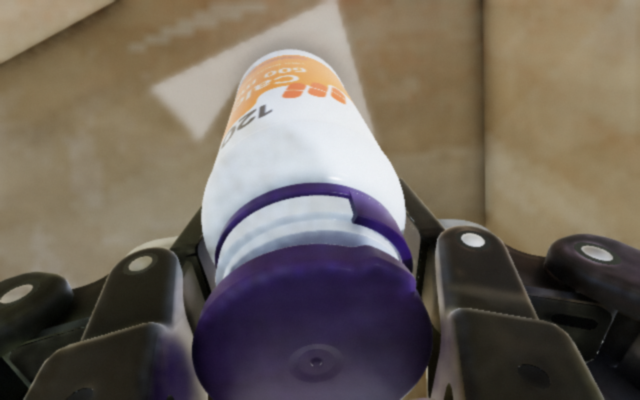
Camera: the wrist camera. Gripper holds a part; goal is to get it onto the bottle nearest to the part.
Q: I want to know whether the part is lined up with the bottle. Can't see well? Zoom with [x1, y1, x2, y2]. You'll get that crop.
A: [90, 10, 480, 400]
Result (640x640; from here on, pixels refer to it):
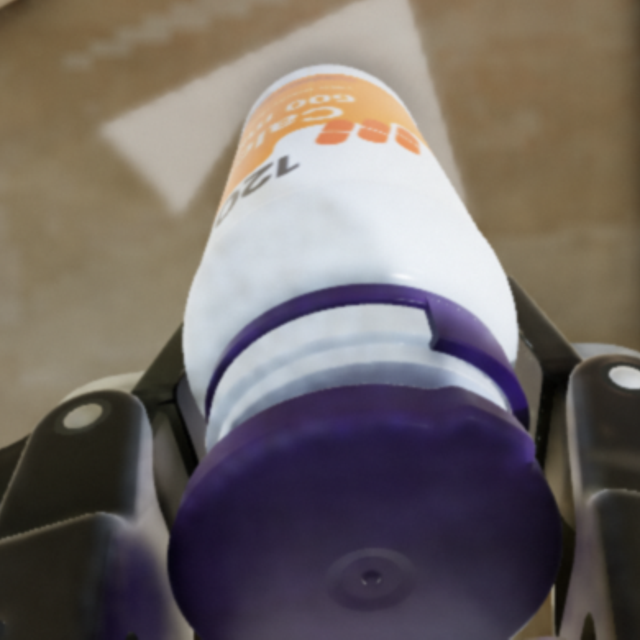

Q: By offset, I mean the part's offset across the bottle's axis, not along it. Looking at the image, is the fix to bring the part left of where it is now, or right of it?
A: The fix is to bring it right.

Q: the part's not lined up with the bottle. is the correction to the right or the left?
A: to the right

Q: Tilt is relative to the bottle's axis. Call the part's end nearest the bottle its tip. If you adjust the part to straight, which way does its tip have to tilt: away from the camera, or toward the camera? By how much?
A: Toward the camera, 14 degrees

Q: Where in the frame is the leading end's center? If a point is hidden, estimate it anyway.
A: (371, 533)

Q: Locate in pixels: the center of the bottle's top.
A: (369, 469)

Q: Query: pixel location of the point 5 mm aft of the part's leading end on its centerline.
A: (374, 577)

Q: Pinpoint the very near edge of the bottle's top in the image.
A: (357, 363)

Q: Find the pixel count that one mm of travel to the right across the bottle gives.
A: 8.4

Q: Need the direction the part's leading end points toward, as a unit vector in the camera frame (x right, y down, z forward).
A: [-0.07, -0.41, 0.91]

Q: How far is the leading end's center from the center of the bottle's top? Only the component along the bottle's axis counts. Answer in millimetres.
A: 7.6 mm

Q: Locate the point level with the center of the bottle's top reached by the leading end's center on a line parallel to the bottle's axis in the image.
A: (364, 470)
